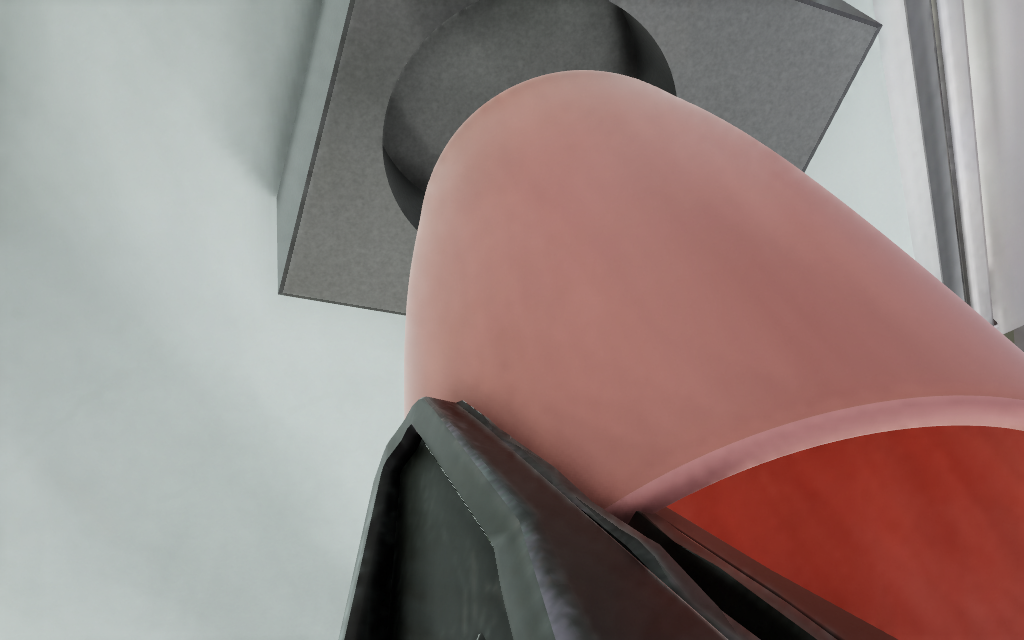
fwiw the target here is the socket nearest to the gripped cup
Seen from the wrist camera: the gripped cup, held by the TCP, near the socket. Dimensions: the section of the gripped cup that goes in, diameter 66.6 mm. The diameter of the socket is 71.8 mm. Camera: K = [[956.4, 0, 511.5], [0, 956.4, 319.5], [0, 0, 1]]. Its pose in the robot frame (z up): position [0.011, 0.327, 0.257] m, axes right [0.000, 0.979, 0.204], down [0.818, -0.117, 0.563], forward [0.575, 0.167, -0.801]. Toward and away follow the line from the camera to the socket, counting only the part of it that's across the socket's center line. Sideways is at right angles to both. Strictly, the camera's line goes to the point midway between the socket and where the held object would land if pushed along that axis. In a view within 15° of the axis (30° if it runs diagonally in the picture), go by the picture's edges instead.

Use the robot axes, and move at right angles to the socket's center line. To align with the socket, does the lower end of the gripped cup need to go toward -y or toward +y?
+y
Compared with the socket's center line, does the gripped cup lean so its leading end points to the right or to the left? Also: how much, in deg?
Right, 1 degree
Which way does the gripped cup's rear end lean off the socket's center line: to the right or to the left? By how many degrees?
Left, 1 degree
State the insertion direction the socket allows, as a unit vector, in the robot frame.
[0.00, 0.00, -1.00]
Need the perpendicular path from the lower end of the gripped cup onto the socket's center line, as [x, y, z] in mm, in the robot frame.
[9.7, 5.2, 0.0]
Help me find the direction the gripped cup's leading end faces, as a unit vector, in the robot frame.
[-0.01, 0.02, -1.00]
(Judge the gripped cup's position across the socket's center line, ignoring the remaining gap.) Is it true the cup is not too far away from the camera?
Yes
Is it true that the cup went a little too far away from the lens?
No
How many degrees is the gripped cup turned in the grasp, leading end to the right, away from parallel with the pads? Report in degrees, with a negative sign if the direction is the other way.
0
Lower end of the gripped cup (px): [565, 203]
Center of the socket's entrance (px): [533, 140]
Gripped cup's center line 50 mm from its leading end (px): [644, 365]
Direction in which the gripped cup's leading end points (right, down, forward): [-0.19, -0.57, 0.80]
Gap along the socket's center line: 49.6 mm
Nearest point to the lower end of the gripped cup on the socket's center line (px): [589, 244]
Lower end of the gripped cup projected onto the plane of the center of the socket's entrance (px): [511, 103]
